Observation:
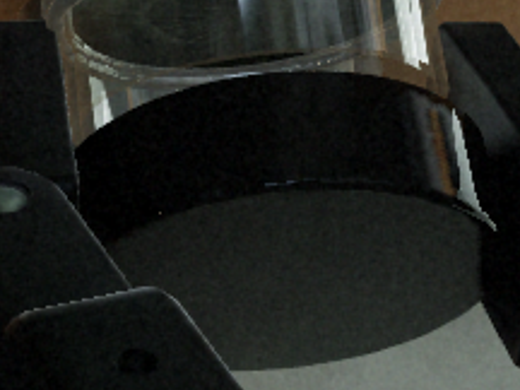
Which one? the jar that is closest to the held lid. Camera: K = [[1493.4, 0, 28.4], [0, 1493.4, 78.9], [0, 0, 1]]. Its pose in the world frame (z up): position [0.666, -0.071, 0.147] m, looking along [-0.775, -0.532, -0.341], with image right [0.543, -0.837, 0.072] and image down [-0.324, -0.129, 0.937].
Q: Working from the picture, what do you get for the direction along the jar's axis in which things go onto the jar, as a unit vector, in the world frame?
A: [0.00, 0.00, -1.00]
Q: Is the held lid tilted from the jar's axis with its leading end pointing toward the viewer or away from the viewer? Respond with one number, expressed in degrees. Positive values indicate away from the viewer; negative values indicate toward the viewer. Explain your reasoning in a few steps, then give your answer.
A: If it were straight, the held lid would be seen about 75° from end-on
It's seen about 62° from end-on
Its rear end leans 75 - 62 = 13° toward the viewer, so its leading end points away from the viewer
So: +13
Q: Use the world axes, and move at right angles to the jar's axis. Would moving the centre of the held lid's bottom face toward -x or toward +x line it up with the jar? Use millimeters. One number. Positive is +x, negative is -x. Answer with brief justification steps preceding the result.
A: Move to the right ≈ -0.1 mm, along [0.69, -0.73, 0.00]
Move away from the viewer ≈ -0.8 mm, along [-0.73, -0.69, 0.00]
x: -0.1 × 0.69 + -0.8 × -0.73 = 0.5 mm
So: +0.5
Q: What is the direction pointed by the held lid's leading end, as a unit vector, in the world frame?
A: [-0.16, -0.15, -0.98]
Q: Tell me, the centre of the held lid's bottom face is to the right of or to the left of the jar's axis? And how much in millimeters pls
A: 0.1 mm right
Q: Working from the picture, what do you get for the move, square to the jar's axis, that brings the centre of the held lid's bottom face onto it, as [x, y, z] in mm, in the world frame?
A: [0.5, 0.6, 0.0]
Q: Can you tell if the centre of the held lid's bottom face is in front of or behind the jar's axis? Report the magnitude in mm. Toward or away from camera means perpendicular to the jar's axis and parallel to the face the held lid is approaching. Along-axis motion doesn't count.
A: 0.8 mm behind
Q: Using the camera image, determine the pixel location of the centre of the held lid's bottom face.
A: (266, 184)
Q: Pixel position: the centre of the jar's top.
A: (256, 117)
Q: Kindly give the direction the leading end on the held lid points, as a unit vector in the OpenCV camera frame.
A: [-0.04, -0.84, 0.54]
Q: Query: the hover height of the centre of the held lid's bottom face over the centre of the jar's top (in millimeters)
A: 7.2
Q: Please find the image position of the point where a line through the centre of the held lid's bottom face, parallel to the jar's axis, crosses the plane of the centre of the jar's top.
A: (258, 119)
